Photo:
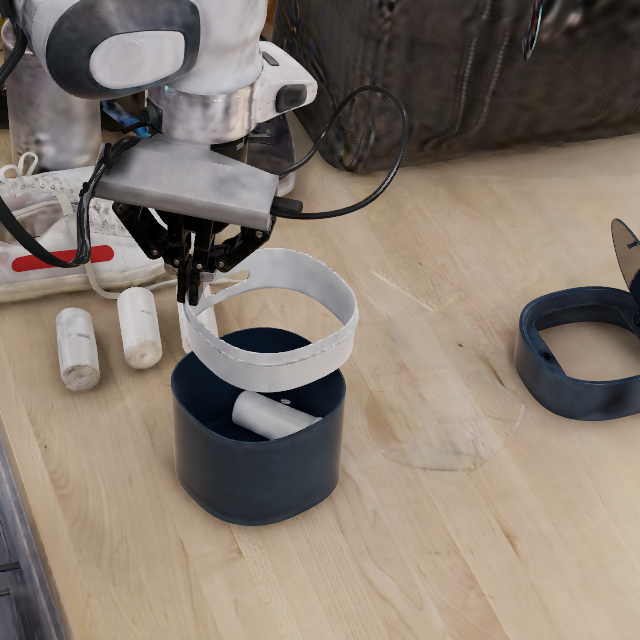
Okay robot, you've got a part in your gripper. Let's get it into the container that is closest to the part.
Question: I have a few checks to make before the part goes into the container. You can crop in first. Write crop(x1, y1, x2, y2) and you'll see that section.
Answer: crop(160, 180, 520, 540)
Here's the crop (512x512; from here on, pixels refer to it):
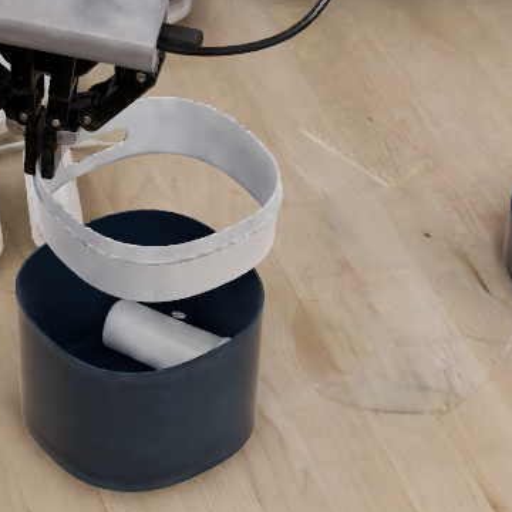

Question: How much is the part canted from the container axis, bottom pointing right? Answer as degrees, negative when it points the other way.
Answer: -1

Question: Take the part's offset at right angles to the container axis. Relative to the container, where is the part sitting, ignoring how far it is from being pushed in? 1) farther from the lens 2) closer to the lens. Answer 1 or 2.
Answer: 1

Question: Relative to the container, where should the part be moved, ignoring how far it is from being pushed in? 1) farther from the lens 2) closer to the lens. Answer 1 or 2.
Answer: 2

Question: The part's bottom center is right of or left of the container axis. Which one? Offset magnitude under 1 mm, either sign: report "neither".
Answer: Right

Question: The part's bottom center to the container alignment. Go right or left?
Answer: Left

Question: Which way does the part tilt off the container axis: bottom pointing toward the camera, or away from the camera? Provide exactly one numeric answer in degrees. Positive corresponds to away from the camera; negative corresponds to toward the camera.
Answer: -1

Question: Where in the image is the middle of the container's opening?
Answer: x=139, y=289

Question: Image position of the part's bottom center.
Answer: x=156, y=225

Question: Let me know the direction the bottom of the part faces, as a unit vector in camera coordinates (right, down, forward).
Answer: [-0.05, 0.78, 0.63]

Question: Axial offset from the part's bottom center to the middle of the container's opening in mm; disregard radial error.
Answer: 20 mm

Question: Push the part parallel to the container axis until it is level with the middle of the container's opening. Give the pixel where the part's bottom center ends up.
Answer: x=155, y=251
